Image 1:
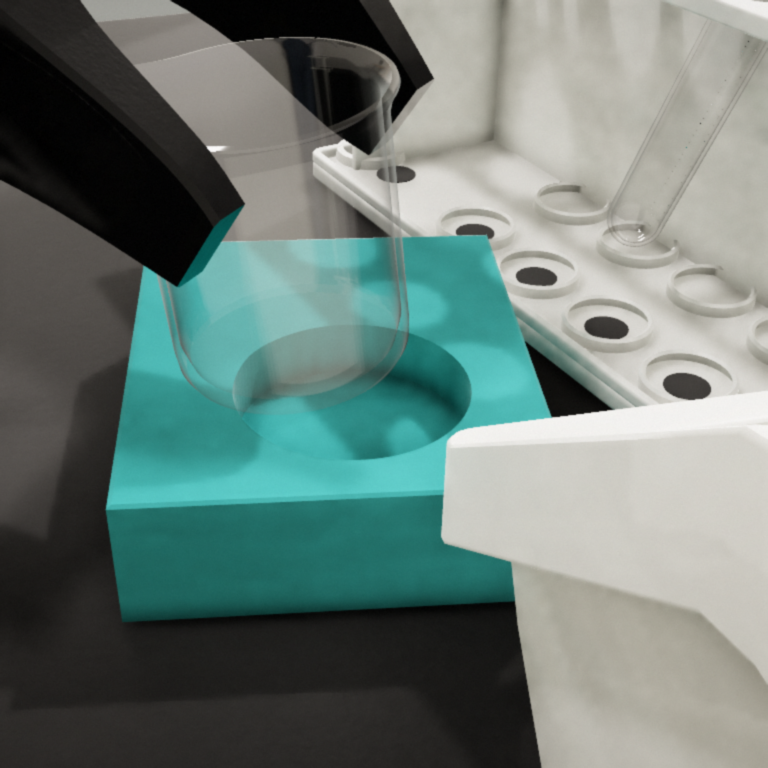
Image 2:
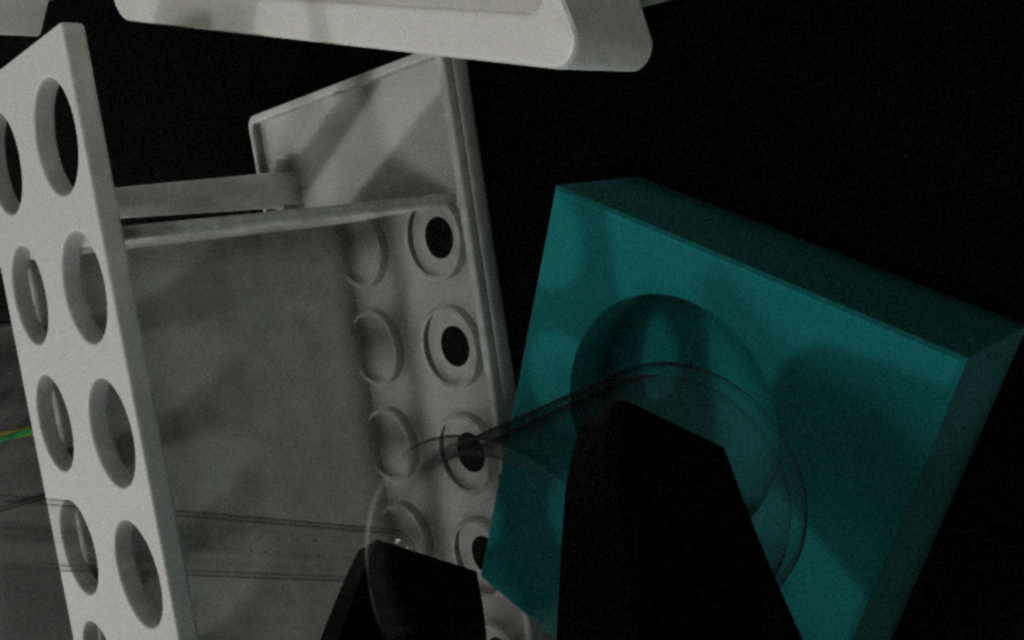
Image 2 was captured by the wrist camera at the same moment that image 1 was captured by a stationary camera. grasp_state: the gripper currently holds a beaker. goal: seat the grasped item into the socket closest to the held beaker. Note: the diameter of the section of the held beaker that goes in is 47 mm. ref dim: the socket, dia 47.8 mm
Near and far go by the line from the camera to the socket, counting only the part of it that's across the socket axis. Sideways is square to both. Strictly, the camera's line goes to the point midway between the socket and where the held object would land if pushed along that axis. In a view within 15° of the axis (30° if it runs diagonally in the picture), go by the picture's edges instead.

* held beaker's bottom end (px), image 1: (295, 349)
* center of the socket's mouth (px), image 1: (351, 386)
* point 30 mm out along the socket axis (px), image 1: (352, 253)
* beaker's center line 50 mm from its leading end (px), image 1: (258, 115)
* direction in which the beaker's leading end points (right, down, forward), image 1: [0.09, 0.81, 0.58]
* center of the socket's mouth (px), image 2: (664, 418)
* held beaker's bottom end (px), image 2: (687, 483)
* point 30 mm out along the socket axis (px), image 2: (559, 462)
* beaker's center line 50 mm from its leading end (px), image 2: (515, 602)
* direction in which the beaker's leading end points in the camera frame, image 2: [0.63, -0.20, 0.75]
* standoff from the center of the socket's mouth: 5 mm
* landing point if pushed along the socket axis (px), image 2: (704, 474)
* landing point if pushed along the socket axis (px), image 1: (295, 371)

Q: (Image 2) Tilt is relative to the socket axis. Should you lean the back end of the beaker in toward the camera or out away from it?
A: away

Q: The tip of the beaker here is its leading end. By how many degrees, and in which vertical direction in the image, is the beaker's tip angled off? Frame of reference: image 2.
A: 4° up

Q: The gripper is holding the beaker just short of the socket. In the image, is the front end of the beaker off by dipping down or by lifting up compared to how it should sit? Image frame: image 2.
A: up

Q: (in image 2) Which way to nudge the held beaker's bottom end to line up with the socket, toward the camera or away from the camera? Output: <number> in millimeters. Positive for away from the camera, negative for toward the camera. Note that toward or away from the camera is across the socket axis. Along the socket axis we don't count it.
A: 3

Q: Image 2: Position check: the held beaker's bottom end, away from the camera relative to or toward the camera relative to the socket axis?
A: toward
